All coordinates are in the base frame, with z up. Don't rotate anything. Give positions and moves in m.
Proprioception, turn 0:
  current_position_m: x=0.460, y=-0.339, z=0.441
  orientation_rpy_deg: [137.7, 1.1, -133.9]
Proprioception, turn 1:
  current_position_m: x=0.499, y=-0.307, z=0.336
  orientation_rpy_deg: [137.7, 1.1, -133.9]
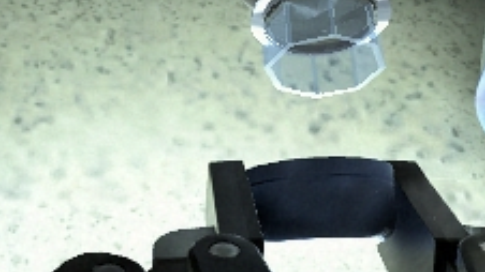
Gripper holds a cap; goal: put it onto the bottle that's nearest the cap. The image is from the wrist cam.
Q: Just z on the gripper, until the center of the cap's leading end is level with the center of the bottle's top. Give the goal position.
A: x=0.499, y=-0.307, z=0.312
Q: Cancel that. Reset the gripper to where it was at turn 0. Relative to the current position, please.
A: x=-0.039, y=-0.032, z=0.105
